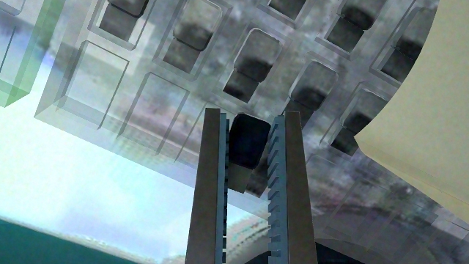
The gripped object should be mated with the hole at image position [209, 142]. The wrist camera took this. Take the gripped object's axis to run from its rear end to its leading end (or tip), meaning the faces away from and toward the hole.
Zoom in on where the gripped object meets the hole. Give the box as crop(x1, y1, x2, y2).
crop(120, 4, 380, 264)
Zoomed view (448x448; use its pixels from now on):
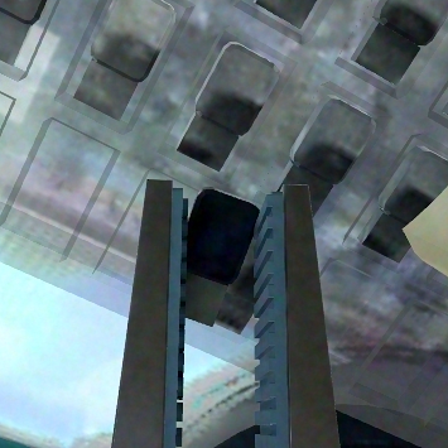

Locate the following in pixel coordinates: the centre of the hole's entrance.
[153, 239]

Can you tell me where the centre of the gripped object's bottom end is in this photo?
[208, 253]

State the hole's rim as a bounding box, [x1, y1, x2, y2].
[90, 165, 218, 306]

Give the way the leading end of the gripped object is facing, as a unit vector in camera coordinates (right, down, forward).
[-0.01, -0.15, 0.99]

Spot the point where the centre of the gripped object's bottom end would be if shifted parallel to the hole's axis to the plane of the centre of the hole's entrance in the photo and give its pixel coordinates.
[204, 221]

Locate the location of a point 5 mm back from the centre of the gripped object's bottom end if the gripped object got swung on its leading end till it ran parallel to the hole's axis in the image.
[210, 262]

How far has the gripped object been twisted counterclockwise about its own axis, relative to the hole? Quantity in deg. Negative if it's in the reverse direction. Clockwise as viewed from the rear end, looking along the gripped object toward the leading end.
8

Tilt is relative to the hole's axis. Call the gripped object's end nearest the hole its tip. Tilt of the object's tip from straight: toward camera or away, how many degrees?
Away, 13°

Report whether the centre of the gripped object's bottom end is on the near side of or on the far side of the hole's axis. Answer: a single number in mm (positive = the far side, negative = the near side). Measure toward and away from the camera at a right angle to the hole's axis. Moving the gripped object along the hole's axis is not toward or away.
-5

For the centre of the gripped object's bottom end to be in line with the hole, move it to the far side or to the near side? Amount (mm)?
5 mm to the far side

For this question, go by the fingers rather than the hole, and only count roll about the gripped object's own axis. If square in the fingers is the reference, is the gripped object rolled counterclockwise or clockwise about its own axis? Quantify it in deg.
18 deg clockwise
